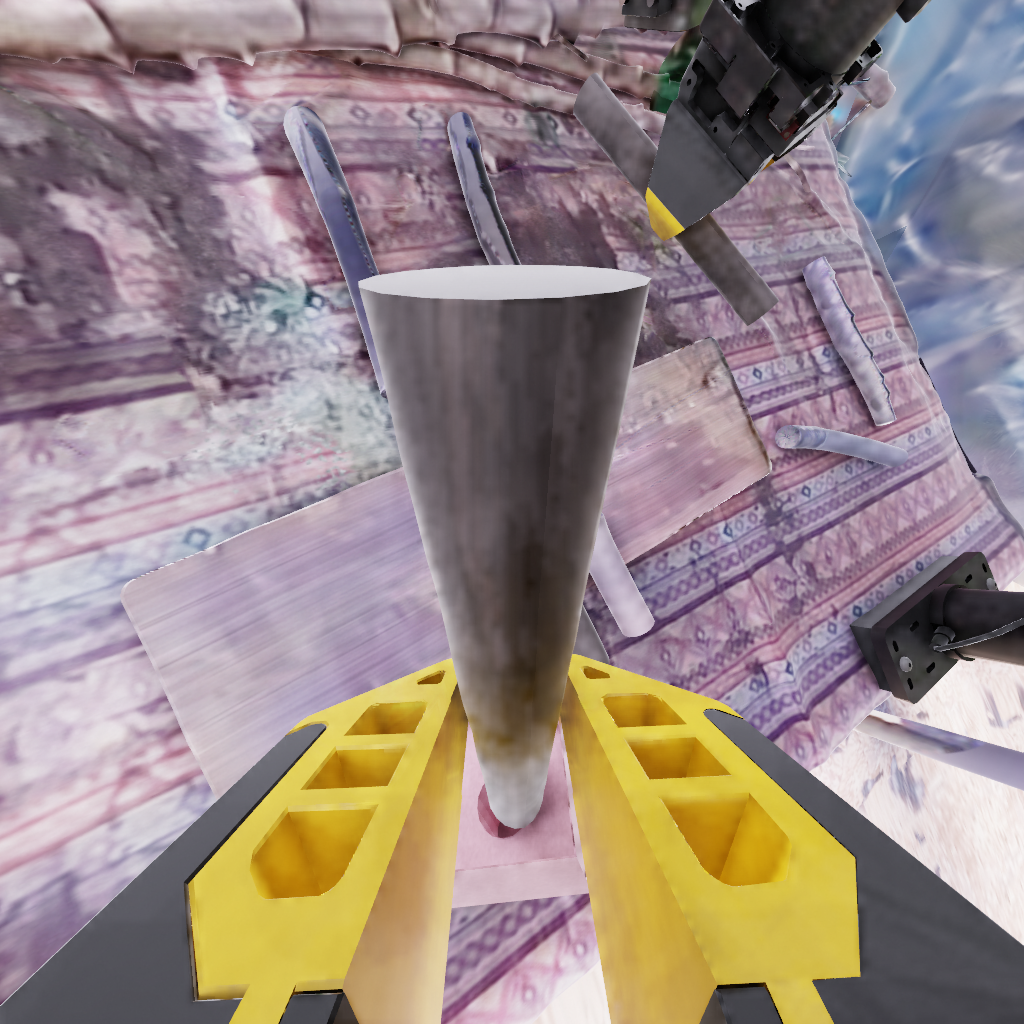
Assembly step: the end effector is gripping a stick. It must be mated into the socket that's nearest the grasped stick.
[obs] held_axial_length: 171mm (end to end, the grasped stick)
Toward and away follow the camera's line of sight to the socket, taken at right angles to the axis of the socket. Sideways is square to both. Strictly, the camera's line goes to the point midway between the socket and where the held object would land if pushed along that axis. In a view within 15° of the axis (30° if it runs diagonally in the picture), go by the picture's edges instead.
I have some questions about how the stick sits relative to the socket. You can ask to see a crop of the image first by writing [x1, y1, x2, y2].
[380, 630, 620, 870]
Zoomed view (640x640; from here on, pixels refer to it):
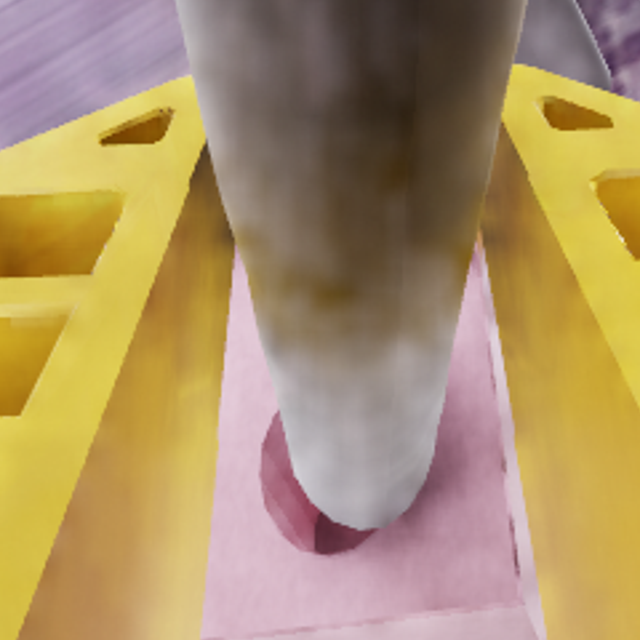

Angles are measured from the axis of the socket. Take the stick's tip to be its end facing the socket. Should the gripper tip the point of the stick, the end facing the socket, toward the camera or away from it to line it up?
Toward the camera

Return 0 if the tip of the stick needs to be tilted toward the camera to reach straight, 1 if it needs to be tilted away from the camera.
0

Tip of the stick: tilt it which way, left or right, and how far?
5° to the right

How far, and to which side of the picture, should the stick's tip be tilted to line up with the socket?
5° to the right

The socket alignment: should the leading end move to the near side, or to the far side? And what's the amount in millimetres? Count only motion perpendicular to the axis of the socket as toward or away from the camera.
3 mm to the far side

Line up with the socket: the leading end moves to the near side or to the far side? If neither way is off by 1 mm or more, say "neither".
far side
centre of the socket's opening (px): (332, 455)
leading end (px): (361, 431)
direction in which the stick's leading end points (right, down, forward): [0.01, 0.77, 0.64]
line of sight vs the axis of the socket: 27 degrees
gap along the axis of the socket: 6 mm
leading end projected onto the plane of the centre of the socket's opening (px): (371, 450)
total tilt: 19 degrees
